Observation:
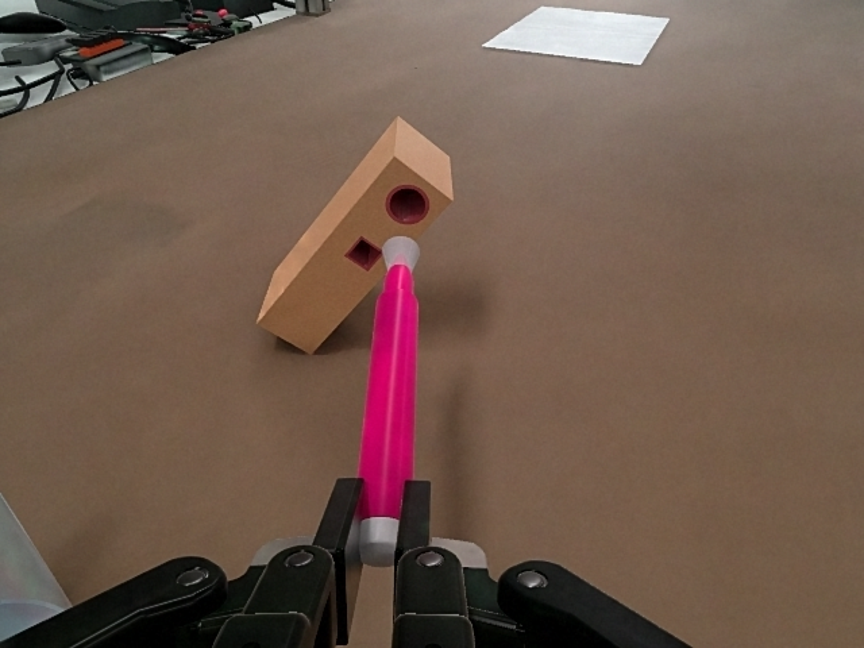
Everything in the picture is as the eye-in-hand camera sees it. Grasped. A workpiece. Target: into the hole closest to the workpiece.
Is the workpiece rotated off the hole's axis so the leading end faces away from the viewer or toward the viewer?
Toward

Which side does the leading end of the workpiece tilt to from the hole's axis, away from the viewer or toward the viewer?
Toward

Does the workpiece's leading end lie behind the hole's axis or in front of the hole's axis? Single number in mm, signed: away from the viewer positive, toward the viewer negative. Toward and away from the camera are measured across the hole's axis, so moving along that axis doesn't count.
2.3

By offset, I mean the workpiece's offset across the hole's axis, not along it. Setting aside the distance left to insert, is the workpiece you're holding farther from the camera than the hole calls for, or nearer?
Farther

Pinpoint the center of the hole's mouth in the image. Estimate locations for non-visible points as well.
(407, 205)

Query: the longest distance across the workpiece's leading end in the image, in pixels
35

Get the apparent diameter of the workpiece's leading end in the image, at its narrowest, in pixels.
29

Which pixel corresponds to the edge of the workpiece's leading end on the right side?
(418, 250)

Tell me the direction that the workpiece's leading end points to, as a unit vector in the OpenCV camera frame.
[0.00, -0.66, 0.75]

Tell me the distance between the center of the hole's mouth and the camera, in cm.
27.7 cm

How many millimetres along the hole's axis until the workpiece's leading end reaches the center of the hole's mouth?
34.1 mm

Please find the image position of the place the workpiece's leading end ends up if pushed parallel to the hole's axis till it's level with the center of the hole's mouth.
(403, 209)
